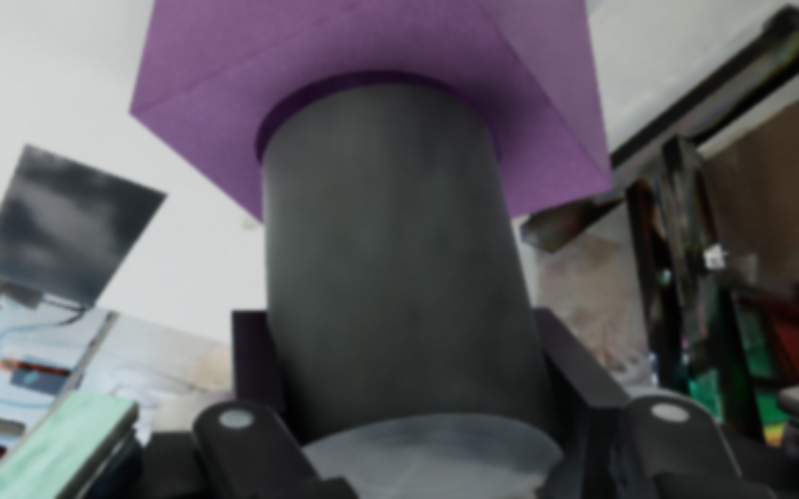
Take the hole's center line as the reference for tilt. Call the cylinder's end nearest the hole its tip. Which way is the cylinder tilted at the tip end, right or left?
Left

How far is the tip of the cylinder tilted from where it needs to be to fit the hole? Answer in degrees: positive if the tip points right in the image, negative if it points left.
-7°

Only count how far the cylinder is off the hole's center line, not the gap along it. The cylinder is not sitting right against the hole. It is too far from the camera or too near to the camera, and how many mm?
Too near to the camera, by 2.8 mm.

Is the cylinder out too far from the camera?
No
